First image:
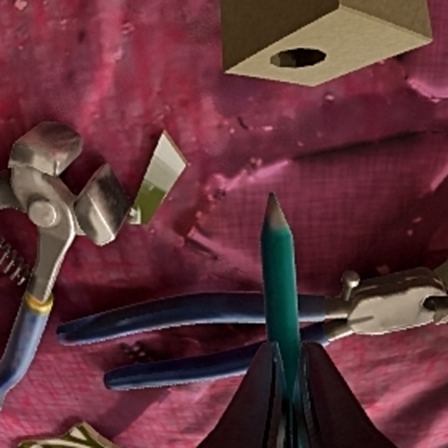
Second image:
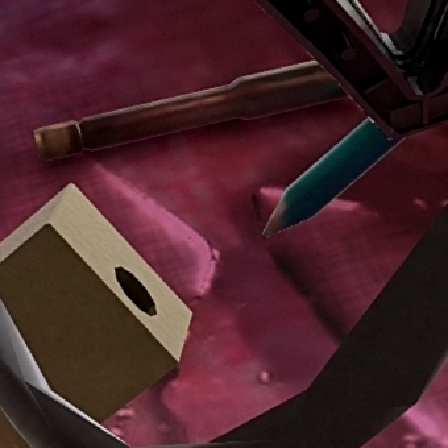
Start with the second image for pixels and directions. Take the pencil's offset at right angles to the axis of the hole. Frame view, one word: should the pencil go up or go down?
up
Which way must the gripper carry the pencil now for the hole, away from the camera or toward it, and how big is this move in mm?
Away from the camera, 3.5 mm.
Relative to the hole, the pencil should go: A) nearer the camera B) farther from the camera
B
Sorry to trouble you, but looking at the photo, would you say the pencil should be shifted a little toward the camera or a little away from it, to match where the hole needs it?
away
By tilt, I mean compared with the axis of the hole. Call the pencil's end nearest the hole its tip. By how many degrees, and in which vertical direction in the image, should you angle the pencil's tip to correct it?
2.4° up
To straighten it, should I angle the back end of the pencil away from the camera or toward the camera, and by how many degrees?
Away from the camera, 3.3 degrees
